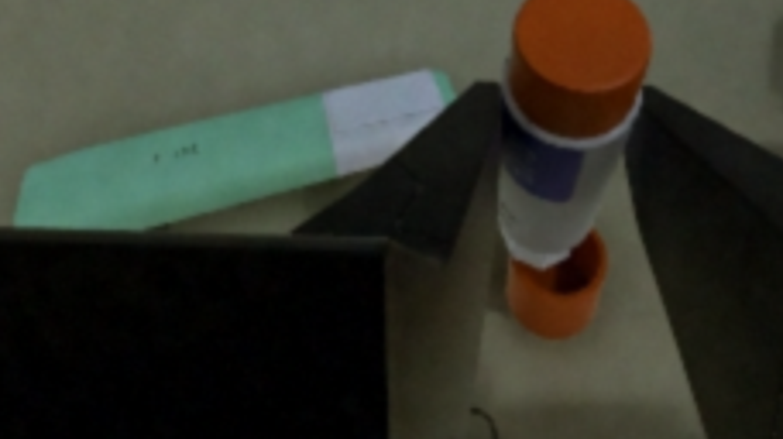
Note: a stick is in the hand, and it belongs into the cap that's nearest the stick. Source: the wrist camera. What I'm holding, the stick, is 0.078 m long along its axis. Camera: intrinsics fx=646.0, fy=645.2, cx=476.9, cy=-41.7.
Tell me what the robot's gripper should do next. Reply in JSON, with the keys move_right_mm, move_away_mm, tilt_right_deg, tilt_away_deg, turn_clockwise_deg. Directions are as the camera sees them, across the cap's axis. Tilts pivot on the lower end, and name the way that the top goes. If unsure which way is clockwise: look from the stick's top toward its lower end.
{"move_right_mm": 5.2, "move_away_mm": -2.2, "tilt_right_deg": -2, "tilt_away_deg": 13, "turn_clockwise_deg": 0}
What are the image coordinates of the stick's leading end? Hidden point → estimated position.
(538, 228)
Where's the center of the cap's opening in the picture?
(558, 252)
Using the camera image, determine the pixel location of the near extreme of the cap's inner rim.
(552, 293)
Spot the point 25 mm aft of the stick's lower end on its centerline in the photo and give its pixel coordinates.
(548, 185)
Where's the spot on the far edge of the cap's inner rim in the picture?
(564, 215)
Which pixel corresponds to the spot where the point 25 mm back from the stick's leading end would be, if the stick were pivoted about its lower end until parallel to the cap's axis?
(548, 159)
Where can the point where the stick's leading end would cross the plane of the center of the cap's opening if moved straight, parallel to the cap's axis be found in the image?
(537, 238)
